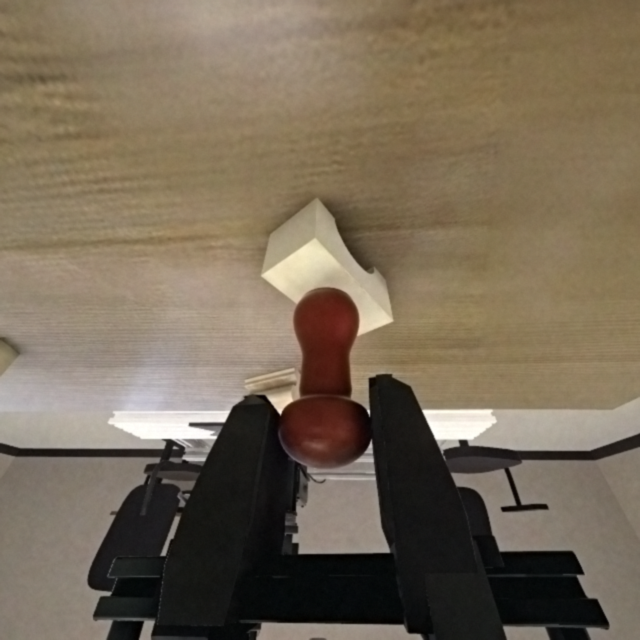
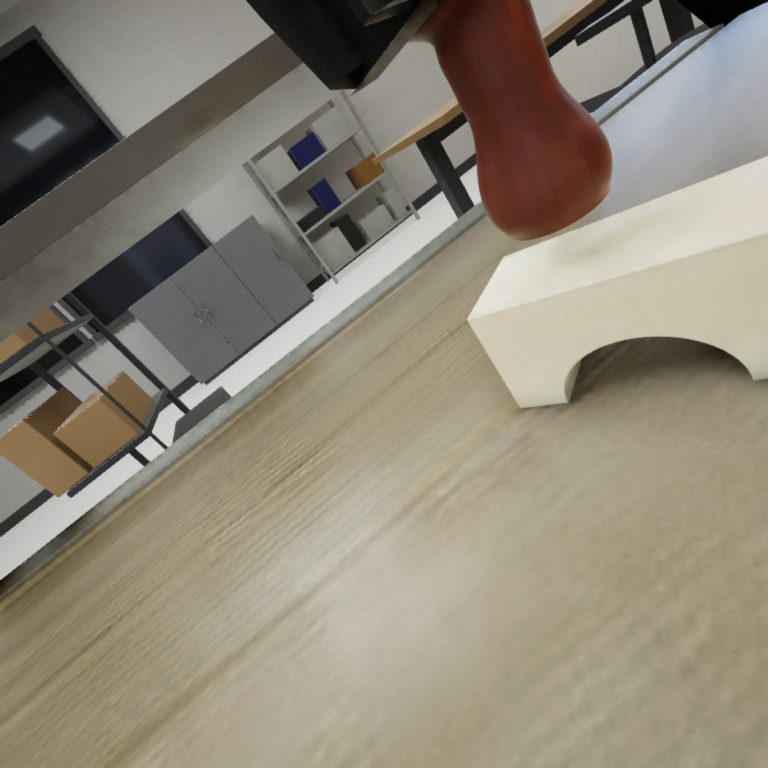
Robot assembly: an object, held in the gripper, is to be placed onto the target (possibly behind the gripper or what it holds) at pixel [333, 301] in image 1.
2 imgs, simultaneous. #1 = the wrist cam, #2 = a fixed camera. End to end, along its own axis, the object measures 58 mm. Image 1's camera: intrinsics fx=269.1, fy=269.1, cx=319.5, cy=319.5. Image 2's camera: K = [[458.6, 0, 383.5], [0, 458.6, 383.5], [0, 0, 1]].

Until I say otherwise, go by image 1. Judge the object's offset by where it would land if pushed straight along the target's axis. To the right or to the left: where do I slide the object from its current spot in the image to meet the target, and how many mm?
To the right, 2.9 mm

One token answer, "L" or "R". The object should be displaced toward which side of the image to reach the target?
R

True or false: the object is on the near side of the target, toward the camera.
True

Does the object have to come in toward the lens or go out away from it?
out

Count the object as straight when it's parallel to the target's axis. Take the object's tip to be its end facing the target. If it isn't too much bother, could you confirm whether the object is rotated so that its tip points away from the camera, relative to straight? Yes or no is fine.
No

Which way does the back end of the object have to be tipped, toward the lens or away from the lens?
Toward the lens

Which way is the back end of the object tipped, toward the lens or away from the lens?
Away from the lens
